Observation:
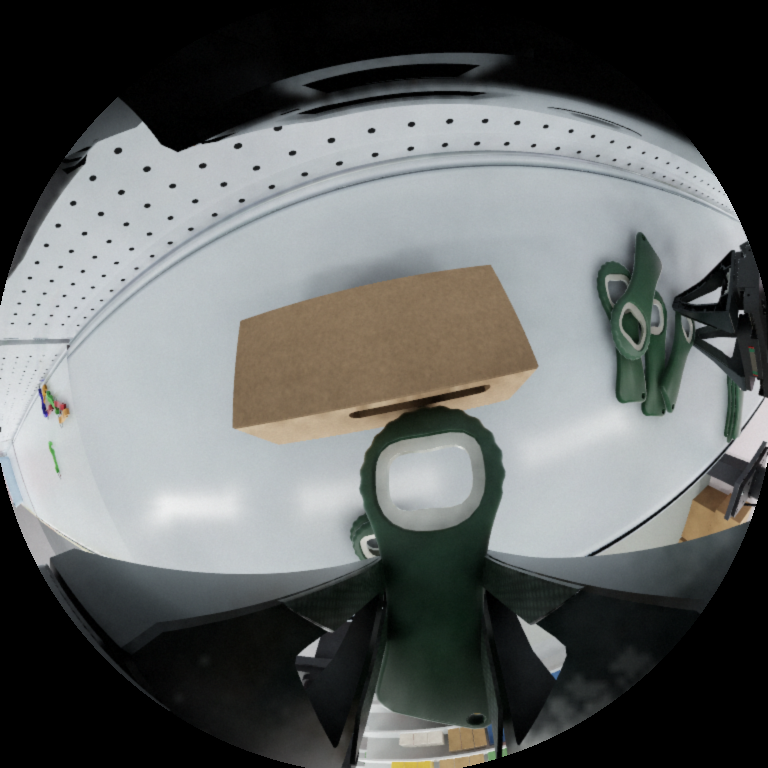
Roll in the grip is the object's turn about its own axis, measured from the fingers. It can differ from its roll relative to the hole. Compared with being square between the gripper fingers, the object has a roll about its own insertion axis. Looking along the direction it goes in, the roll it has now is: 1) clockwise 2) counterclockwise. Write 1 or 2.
2
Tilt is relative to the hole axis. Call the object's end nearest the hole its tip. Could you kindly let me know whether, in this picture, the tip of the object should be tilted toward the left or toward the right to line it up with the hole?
The tip should be tilted toward the left.
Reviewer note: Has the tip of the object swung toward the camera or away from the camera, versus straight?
The tip has swung 12.1° away from the camera.
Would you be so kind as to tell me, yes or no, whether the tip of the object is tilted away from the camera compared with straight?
Yes
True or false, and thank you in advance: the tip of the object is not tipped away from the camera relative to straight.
False
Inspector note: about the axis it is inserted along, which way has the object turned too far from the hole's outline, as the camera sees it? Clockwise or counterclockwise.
counterclockwise
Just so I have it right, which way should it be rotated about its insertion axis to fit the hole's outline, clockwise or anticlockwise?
Clockwise
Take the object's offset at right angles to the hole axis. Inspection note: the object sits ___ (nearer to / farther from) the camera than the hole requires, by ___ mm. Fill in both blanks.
Farther from, 4.6 mm
